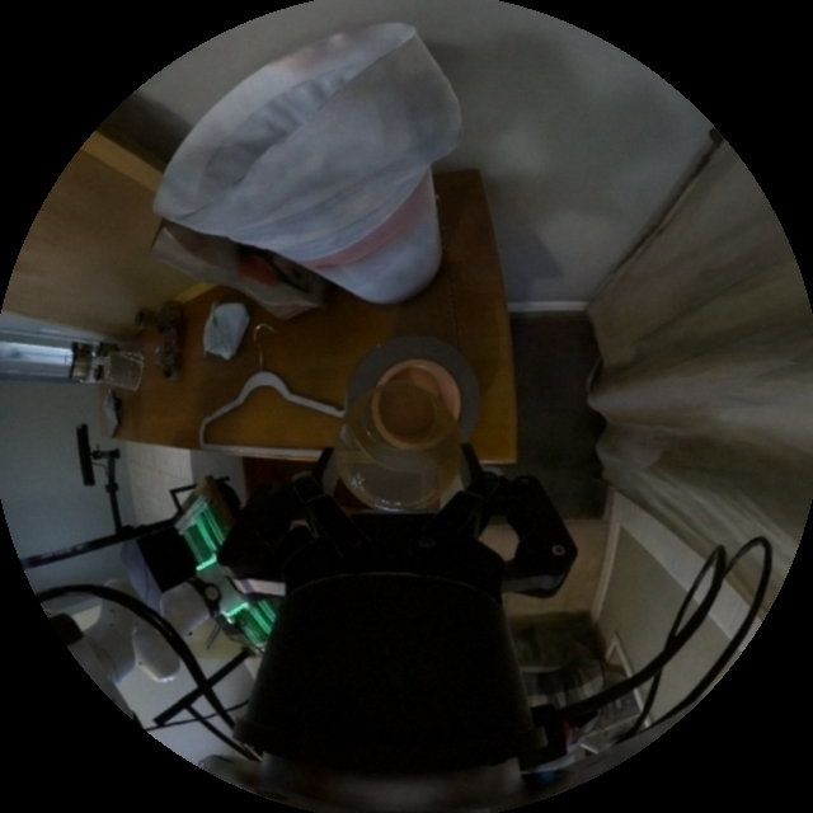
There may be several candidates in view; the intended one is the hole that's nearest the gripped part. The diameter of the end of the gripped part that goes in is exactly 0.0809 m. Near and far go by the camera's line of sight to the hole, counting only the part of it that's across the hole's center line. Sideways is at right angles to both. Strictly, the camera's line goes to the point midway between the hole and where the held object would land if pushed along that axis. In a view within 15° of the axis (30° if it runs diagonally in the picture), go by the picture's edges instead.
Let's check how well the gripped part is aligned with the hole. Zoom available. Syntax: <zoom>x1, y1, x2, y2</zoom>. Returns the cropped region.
<zoom>300, 290, 530, 520</zoom>
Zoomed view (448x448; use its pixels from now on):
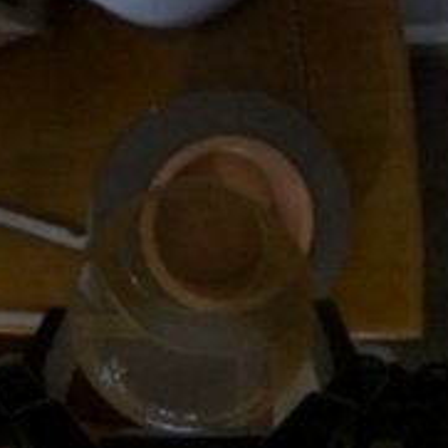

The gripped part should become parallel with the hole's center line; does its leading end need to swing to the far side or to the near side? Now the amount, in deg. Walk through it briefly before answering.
Leading end at [193, 247]
50 mm back along its center line: [191, 290]
If it were straight, that would be at [222, 269]
The difference has a component of 13.5 px to the near side
At about 2.45 px/mm, that's 13.5 / 2.45 = 5.5 mm
Its rear end leans asin(5.5 / 50) = 6° that way, so its leading end points to the far side
Final answer: 6 degrees to the near side

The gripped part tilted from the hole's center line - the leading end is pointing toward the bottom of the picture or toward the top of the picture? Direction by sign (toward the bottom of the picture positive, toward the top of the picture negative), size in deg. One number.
-15

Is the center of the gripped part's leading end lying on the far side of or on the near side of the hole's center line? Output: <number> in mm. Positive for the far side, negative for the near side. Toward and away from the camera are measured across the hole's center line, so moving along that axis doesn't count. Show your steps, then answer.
Leading end at [193, 247], hole at [230, 226]
Gap along the axis ≈ 34.7 mm
Pushed straight in, it lands at [179, 236]
Its miss has a component of 38.7 px to the near side
Scale that way ≈ 1.79 px/mm
Offset = 38.7 / 1.79 = 21.6 mm
Final answer: -21.6

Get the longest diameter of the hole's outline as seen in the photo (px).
155

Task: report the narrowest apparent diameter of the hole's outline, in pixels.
146

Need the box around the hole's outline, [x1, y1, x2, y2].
[152, 148, 301, 301]

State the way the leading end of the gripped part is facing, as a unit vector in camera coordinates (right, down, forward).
[-0.01, -0.30, 0.95]
